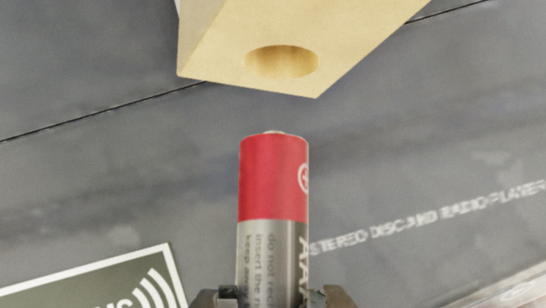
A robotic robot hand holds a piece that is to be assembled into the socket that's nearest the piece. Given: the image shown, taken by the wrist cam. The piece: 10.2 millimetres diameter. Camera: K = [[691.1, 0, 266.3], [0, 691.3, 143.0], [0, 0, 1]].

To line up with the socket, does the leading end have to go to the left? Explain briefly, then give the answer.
Leading end at (274, 133), socket at (280, 63)
Gap along the axis ≈ 13.9 mm
Pushed straight in, it lands at (274, 50)
Its miss has a component of 6.7 px to the left
Scale that way ≈ 6.27 px/mm
Offset = 6.7 / 6.27 = 1.1 mm
Answer: No
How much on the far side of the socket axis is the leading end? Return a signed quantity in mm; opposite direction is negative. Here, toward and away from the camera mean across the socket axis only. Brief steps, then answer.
Leading end at (274, 133), socket at (280, 63)
Gap along the axis ≈ 13.9 mm
Pushed straight in, it lands at (274, 50)
Its miss has a component of 13.0 px nearer to the camera
Scale that way ≈ 2.81 px/mm
Offset = 13.0 / 2.81 = 4.6 mm
Answer: -4.6
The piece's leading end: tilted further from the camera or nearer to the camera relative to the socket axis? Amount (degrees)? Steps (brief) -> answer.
If it were straight, the piece would be seen about 70° from end-on
It's seen about 73° from end-on
Its tail end leans 73 - 70 = 3° further from the camera, so its leading end points nearer to the camera
Answer: 3° nearer
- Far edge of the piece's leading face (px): (274, 142)
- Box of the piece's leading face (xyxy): [241, 123, 307, 142]
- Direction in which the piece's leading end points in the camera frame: [0.02, -0.96, 0.27]
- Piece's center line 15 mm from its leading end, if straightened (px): (274, 232)
